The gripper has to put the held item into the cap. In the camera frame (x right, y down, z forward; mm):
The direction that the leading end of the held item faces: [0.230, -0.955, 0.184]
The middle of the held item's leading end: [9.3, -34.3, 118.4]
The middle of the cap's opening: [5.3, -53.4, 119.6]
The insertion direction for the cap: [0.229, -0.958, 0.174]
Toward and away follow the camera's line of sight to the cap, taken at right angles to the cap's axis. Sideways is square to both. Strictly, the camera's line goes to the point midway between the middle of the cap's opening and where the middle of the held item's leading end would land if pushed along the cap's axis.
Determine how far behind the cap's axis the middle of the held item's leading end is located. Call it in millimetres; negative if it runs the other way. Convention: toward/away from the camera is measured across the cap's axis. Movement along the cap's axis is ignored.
1.7
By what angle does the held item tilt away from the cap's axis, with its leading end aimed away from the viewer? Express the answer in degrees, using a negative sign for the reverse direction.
0.6
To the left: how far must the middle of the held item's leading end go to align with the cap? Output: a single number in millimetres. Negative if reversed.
8.4
